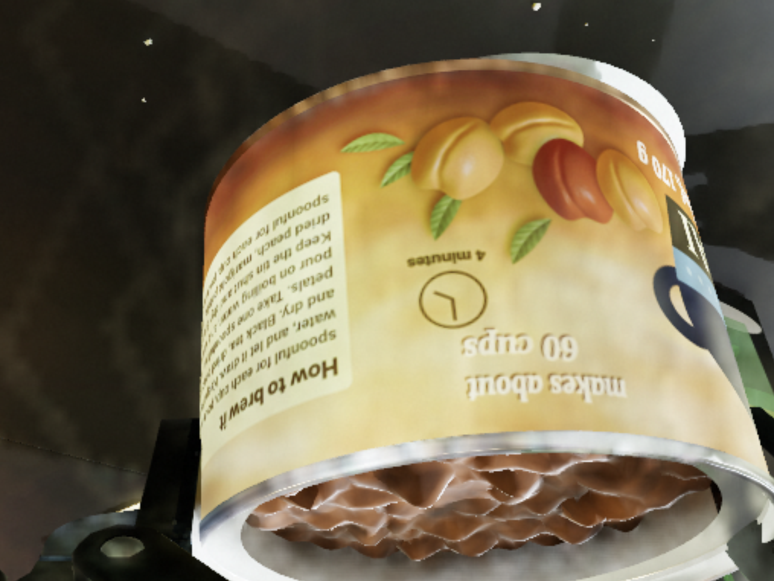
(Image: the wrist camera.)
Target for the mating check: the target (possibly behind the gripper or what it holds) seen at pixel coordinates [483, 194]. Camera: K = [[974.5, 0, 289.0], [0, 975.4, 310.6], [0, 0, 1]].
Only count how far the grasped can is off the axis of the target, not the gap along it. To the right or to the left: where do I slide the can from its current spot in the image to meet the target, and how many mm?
To the right, 9.3 mm

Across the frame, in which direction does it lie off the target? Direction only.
left
